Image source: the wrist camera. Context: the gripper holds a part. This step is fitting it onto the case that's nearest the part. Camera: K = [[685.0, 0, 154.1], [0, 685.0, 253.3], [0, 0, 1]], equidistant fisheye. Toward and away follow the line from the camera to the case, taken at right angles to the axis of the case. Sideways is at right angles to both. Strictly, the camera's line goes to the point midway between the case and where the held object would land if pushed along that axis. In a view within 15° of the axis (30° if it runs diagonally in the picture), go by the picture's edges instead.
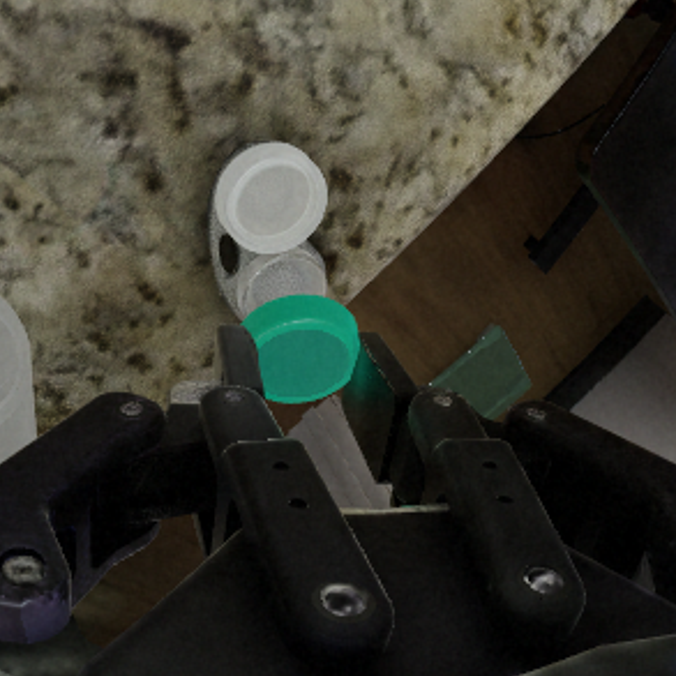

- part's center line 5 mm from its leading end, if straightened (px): [303, 351]
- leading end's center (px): [296, 340]
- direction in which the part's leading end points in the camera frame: [0.04, -0.62, 0.79]

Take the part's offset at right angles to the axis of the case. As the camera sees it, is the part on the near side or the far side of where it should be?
the near side

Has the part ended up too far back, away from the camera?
No
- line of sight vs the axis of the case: 39°
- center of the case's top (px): [285, 295]

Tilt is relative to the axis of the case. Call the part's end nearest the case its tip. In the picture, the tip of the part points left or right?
right

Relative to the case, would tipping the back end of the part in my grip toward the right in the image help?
Yes
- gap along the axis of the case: 34.3 mm
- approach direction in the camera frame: [-0.21, -0.47, 0.86]
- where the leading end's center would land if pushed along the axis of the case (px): [252, 273]
